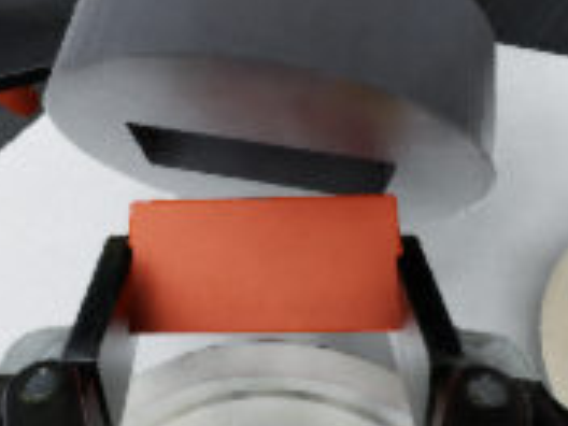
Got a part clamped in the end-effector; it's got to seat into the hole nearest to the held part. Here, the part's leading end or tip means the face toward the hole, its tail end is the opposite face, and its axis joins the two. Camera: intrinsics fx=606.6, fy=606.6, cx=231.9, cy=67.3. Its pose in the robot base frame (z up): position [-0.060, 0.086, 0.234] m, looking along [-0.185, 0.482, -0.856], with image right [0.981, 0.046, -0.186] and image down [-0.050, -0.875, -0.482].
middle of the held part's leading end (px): (262, 203)
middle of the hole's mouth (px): (259, 164)
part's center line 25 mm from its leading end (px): (266, 315)
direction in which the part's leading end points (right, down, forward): [-0.02, -0.94, 0.33]
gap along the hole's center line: 9.1 mm
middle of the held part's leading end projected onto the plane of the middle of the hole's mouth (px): (268, 168)

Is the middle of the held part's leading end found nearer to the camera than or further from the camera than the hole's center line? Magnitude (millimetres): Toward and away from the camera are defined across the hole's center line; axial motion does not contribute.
Unclear from this view: somewhere between 4.0 mm nearer and 7.0 mm further. A closer look or another angle would help.

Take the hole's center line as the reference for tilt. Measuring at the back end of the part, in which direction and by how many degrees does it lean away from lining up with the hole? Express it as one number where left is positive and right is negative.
-12°

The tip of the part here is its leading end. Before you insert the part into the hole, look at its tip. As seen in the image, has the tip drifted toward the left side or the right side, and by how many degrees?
The left side, 12 degrees

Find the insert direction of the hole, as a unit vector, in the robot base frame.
[0.15, 0.99, 0.00]

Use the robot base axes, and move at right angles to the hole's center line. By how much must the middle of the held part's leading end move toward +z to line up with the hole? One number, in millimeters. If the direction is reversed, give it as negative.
2.3

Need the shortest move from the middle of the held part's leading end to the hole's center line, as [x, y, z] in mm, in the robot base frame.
[-2.1, 0.3, 2.3]

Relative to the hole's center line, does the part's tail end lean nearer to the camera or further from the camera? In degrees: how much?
further, 8 degrees

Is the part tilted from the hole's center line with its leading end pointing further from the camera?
no
